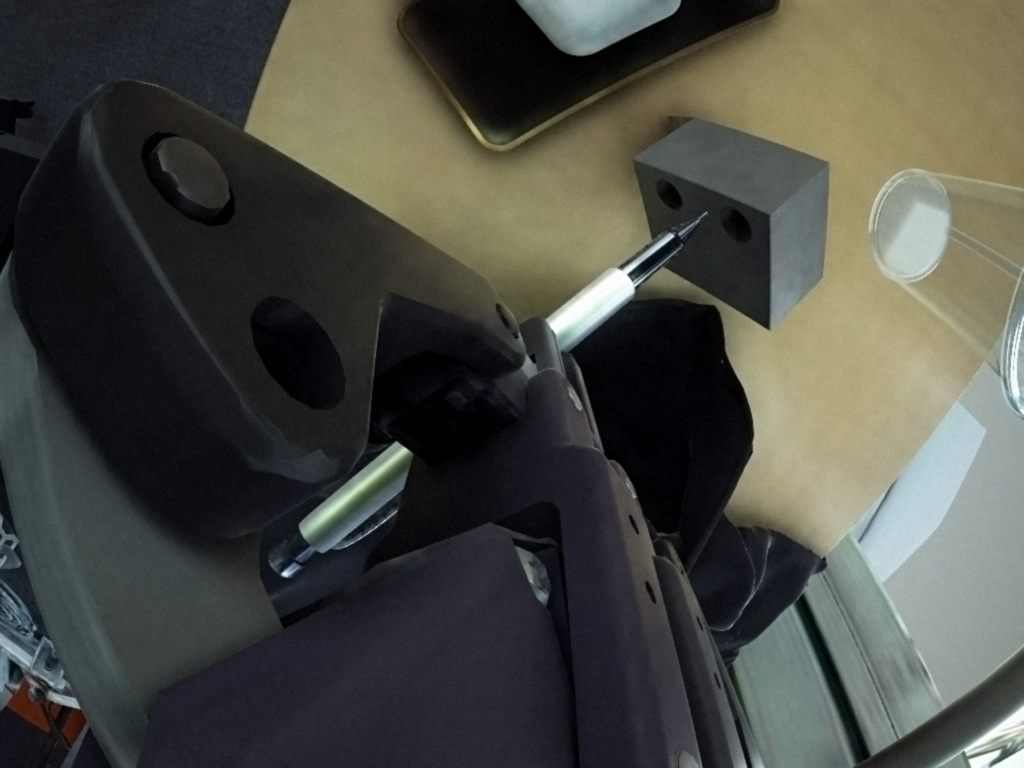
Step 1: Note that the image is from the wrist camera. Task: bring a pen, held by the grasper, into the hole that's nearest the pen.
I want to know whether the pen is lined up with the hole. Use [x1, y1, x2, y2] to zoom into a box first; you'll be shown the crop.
[650, 140, 800, 290]
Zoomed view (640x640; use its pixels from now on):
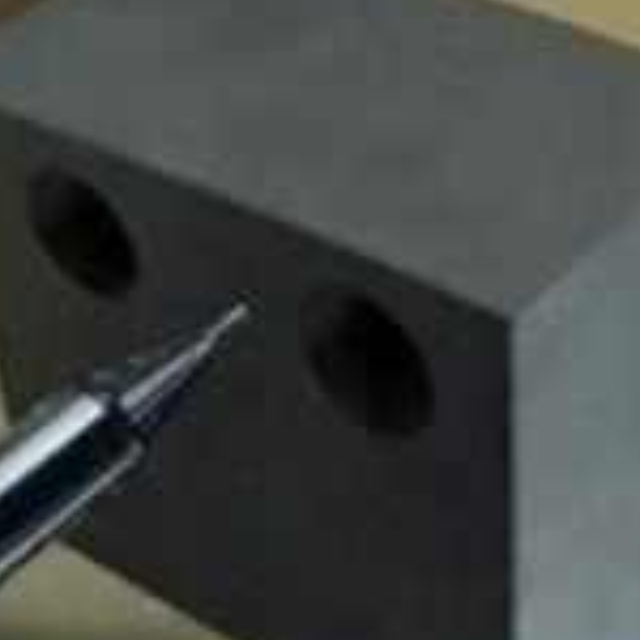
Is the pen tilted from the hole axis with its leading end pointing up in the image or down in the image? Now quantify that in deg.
up, 1°
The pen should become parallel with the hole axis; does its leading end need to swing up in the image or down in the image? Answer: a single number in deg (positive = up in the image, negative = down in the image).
-1
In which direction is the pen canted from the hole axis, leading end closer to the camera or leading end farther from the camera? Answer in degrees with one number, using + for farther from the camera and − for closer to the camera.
1
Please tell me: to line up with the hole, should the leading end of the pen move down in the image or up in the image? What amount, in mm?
down, 7.7 mm
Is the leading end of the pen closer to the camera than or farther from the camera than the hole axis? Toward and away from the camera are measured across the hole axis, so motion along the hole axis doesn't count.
closer
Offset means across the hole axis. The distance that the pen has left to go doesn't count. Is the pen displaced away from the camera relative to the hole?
No
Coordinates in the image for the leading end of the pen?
x=242, y=313
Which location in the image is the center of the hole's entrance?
x=364, y=361
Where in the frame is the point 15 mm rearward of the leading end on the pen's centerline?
x=97, y=431
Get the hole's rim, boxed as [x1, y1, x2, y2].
[302, 291, 428, 430]
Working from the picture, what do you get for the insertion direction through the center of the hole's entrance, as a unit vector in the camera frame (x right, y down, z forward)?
[0.77, -0.62, 0.11]
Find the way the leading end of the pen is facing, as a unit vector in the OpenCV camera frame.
[0.76, -0.63, 0.13]
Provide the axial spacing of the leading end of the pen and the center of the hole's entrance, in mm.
8.9 mm
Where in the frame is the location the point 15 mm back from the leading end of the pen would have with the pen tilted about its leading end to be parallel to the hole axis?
x=93, y=431
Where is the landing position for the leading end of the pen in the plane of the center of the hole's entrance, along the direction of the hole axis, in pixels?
x=322, y=249
